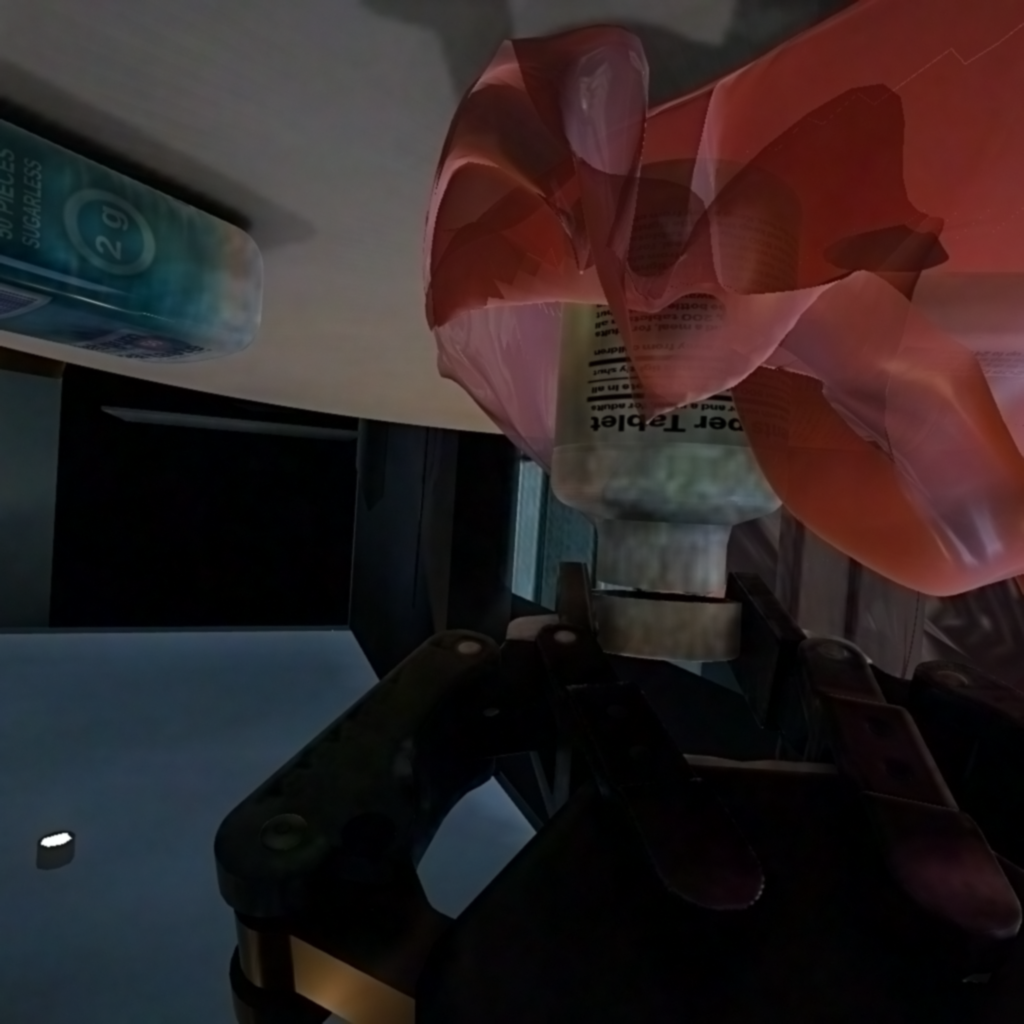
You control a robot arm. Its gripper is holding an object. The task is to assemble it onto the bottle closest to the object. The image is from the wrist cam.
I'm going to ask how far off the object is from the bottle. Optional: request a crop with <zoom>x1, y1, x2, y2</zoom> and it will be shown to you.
<zoom>520, 510, 740, 730</zoom>
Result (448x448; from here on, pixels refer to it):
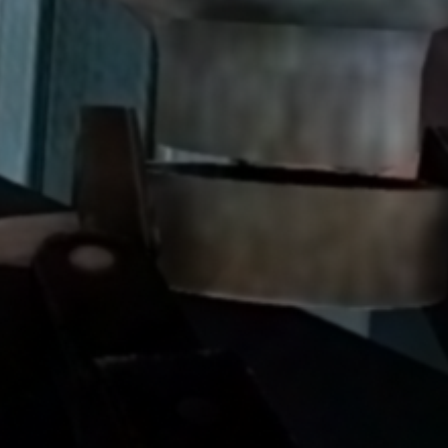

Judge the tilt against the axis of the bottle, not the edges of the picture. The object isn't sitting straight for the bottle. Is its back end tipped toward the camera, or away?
Toward

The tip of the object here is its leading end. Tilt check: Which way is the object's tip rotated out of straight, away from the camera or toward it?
The tip is rotated 4° away from the camera.

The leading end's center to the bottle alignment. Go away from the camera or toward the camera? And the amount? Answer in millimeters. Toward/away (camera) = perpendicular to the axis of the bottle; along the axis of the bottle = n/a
Can't tell exactly from this view: probably between 4.0 mm toward and 6.0 mm away. A closer look or another angle would help.

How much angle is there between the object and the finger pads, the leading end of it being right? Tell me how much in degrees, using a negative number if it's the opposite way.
0

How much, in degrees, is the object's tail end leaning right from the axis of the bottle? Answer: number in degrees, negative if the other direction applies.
+1

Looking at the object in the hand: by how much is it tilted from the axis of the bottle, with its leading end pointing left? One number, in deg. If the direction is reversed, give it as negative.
+1

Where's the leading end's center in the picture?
(282, 174)

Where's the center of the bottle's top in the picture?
(282, 148)

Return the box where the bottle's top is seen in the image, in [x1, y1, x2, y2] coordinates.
[155, 133, 415, 167]

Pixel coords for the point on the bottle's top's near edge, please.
(281, 163)

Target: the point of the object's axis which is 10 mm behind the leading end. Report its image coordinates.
(278, 257)

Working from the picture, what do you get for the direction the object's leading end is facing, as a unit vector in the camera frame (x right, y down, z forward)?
[0.06, -1.00, 0.06]

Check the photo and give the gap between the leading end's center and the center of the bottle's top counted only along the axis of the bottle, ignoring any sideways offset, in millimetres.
3.4

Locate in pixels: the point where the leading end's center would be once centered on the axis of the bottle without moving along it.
(281, 176)

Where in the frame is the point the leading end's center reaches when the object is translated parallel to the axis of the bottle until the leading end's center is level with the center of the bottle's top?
(283, 146)

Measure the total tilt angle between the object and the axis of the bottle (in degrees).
4

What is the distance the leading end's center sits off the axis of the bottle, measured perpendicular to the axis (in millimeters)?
2.1
